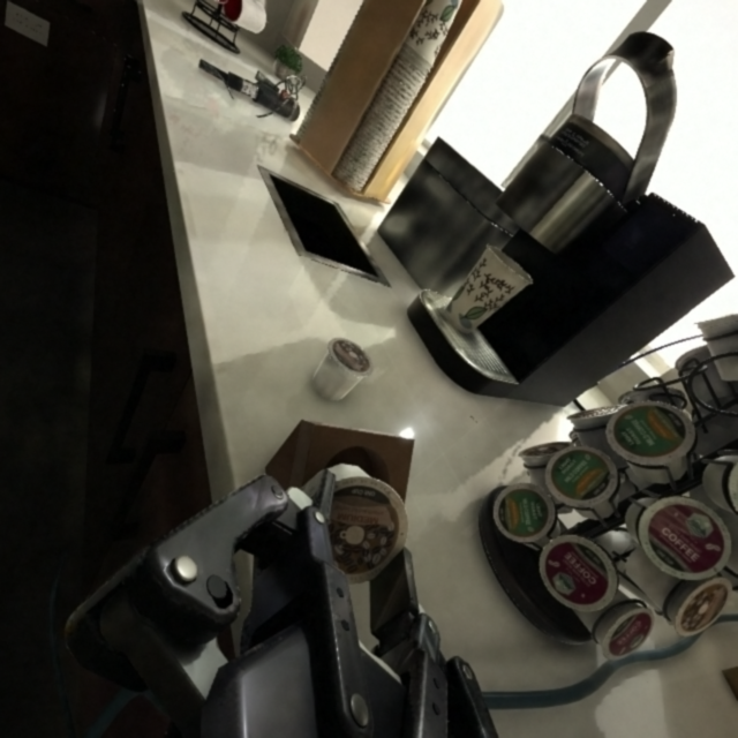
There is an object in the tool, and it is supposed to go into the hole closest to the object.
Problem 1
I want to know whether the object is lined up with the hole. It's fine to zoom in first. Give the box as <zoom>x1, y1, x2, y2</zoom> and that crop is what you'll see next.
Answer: <zoom>260, 410, 440, 590</zoom>
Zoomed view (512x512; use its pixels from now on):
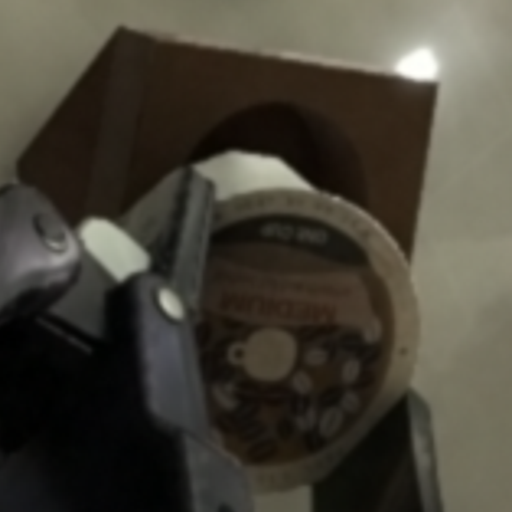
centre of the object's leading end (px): (235, 240)
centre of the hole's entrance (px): (273, 207)
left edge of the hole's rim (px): (171, 216)
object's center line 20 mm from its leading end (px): (249, 280)
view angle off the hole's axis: 24°
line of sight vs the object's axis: 22°
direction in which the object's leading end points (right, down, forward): [-0.20, -0.05, 0.98]
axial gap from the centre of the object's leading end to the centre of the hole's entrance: 4.6 mm
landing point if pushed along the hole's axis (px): (228, 235)
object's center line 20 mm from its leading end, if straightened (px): (267, 268)
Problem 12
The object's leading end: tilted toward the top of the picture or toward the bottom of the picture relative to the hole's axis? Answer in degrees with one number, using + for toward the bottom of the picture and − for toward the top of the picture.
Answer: -6
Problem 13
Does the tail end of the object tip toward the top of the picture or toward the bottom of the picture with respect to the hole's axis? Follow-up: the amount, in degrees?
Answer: 6° down
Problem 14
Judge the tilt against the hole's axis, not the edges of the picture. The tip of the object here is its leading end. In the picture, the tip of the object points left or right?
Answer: right
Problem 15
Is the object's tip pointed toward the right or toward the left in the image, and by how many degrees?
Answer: Toward the right, 10°
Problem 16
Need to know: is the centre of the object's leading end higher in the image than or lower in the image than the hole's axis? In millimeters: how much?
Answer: 4.8 mm lower
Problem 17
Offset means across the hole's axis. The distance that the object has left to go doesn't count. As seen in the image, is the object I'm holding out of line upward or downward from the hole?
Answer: downward
